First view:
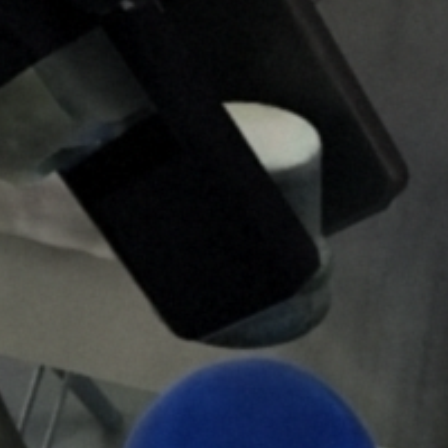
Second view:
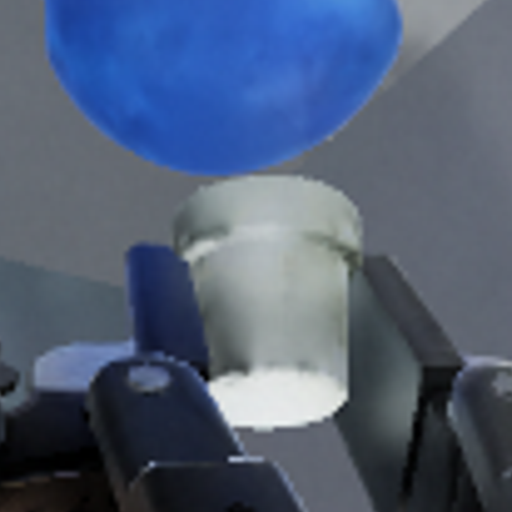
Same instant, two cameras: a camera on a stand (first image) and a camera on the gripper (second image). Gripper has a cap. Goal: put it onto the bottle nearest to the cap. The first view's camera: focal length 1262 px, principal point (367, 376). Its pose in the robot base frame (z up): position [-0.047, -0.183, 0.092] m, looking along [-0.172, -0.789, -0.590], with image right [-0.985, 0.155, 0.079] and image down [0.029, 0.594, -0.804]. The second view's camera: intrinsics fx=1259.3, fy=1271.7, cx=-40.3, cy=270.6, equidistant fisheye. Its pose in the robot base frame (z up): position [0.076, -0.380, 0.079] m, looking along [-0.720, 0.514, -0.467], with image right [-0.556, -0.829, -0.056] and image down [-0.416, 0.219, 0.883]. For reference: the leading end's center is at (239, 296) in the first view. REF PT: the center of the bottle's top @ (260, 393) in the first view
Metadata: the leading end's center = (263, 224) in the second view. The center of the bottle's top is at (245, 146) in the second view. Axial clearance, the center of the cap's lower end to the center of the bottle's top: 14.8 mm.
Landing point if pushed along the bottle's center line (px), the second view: (256, 130)
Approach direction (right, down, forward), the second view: [0.06, -0.88, 0.47]
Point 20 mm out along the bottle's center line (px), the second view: (254, 273)
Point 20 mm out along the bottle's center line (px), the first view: (264, 275)

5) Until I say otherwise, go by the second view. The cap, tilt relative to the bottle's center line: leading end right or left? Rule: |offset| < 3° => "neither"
neither

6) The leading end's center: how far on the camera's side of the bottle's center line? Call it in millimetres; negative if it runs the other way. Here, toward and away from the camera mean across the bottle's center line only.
4
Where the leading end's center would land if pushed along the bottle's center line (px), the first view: (237, 382)
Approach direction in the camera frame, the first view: [-0.08, 0.80, 0.59]
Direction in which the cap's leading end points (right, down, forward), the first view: [-0.09, 0.79, 0.60]
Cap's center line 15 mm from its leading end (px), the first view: (242, 202)
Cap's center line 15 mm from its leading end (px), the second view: (268, 328)

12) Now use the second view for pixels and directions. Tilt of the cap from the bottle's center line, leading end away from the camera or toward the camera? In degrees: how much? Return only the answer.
1° toward

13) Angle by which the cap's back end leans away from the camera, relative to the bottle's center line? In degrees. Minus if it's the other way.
1

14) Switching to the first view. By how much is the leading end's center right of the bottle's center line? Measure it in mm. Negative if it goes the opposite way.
-3

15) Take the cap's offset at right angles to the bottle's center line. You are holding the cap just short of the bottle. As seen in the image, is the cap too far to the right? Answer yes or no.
No

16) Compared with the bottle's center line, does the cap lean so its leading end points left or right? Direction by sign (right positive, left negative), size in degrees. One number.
0
